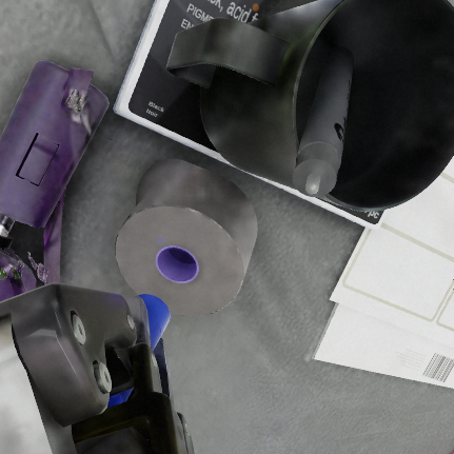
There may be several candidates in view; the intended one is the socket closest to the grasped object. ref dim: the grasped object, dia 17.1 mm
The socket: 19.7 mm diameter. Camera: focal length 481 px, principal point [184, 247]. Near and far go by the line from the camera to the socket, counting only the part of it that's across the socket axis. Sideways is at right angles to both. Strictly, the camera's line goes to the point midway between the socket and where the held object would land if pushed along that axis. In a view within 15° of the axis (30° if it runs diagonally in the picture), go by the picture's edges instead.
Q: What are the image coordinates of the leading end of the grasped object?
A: [150, 310]

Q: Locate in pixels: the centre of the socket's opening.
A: [176, 264]

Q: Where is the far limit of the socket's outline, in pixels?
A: [169, 278]

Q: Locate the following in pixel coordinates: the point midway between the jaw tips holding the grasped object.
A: [129, 332]

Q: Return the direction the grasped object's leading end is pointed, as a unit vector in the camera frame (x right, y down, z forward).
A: [0.29, -0.51, 0.81]

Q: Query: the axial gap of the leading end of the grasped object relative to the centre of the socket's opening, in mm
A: 40.4 mm

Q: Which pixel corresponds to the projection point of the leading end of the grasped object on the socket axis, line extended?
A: [147, 320]

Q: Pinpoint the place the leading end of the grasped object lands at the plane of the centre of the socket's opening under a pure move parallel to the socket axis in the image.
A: [179, 255]

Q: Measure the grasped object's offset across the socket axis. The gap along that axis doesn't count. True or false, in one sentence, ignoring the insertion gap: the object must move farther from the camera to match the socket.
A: True, it must move farther from the camera.

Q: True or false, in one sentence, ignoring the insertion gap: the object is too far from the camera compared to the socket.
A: False, it is not too far from the camera.
